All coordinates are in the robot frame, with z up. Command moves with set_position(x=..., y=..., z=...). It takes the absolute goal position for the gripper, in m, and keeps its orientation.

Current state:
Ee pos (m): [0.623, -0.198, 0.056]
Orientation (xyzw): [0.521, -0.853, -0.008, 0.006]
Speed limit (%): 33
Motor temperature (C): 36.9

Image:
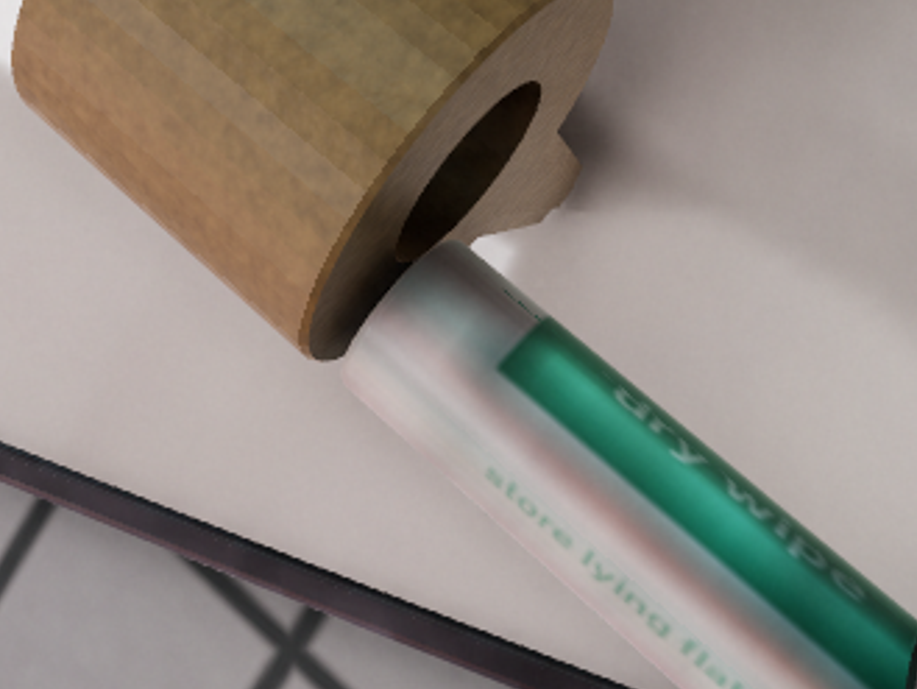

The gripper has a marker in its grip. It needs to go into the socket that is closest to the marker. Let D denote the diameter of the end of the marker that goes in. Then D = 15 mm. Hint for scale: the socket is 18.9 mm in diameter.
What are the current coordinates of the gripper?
[0.623, -0.198, 0.056]

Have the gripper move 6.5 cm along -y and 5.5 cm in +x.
set_position(x=0.678, y=-0.263, z=0.056)
